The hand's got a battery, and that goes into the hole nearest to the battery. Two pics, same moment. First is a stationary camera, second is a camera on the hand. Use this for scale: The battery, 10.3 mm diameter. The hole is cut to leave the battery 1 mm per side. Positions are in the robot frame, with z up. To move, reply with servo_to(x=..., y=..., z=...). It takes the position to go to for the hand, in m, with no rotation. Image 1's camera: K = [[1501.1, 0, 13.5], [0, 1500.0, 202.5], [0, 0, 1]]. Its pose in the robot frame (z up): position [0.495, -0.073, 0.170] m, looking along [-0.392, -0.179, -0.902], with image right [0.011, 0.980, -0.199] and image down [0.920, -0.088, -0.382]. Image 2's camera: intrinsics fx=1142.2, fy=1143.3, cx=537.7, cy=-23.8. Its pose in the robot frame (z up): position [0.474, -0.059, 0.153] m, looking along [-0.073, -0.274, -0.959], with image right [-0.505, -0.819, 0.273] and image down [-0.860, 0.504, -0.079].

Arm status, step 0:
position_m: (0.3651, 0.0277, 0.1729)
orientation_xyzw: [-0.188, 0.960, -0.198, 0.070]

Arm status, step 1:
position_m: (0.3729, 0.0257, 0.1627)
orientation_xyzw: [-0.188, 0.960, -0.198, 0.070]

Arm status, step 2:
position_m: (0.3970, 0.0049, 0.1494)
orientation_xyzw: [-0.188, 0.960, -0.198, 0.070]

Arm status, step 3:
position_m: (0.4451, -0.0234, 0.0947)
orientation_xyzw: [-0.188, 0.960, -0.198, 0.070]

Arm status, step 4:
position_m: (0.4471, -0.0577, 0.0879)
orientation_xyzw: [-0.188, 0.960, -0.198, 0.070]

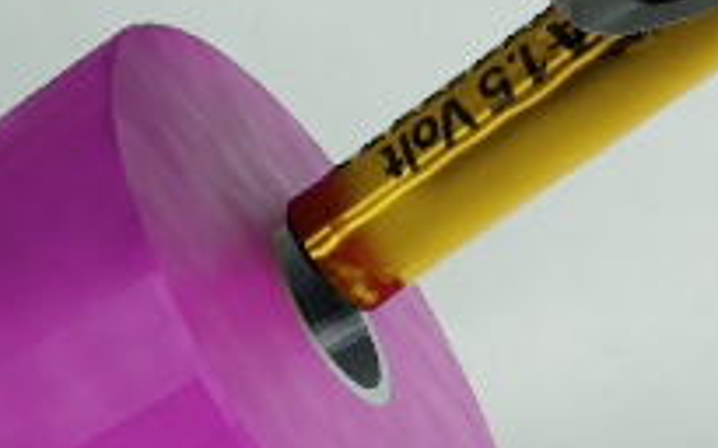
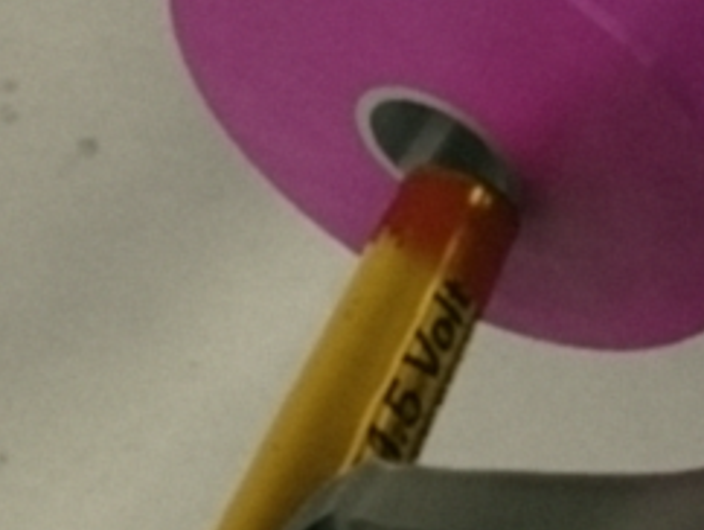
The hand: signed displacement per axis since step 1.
(0.0742, -0.0834, -0.0748)

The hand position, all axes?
(0.4471, -0.0577, 0.0879)

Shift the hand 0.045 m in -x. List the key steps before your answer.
Now at (0.4471, -0.0577, 0.0879)
Move by (-0.0450, 0.0000, 0.0000)
x: 0.4471 - 0.0450 = 0.4021
y: -0.0577 + 0.0000 = -0.0577
z: 0.0879 + 0.0000 = 0.0879
Answer: servo_to(x=0.4021, y=-0.0577, z=0.0879)
